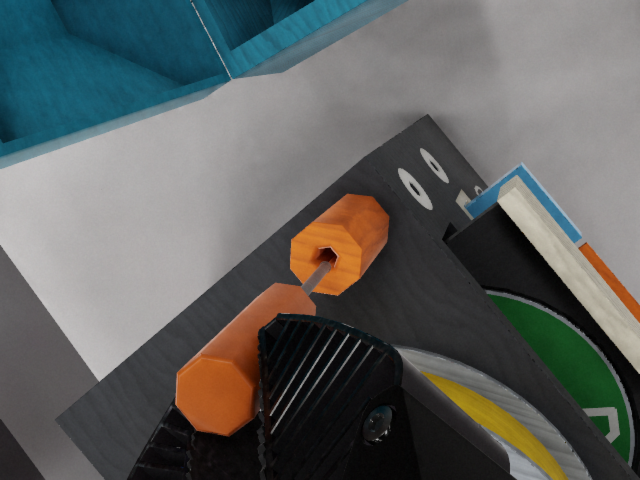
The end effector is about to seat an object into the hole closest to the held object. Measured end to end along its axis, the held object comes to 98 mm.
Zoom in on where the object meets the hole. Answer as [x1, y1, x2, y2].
[270, 230, 370, 330]
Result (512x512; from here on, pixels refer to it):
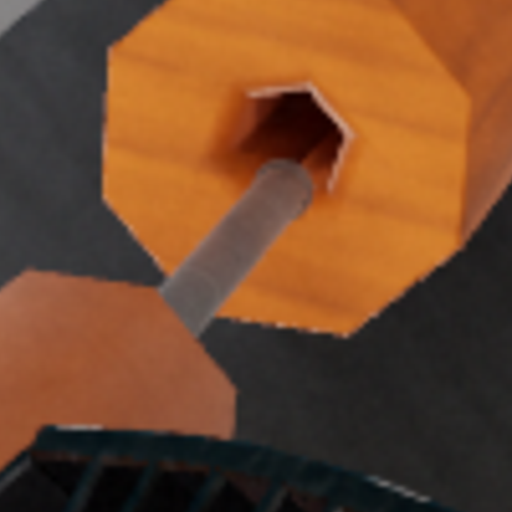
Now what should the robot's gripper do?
Tilt the object's rear end 4° to the left and 3° toward the bottom of the picture, pivoting on its leading end. Move the object 2.2 mm to the left. Then push it straight in.
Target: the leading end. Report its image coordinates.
[288, 183]
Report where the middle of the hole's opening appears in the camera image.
[282, 148]
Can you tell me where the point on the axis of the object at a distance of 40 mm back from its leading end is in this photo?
[124, 375]
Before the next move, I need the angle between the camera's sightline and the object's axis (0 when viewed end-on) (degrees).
17°
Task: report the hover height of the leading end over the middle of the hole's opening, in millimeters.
6.9 mm
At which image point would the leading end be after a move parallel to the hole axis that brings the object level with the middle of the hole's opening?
[319, 150]
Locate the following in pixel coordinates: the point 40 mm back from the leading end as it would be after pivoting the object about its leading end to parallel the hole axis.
[68, 419]
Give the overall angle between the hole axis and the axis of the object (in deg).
5°
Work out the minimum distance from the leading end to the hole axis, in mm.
2.2 mm
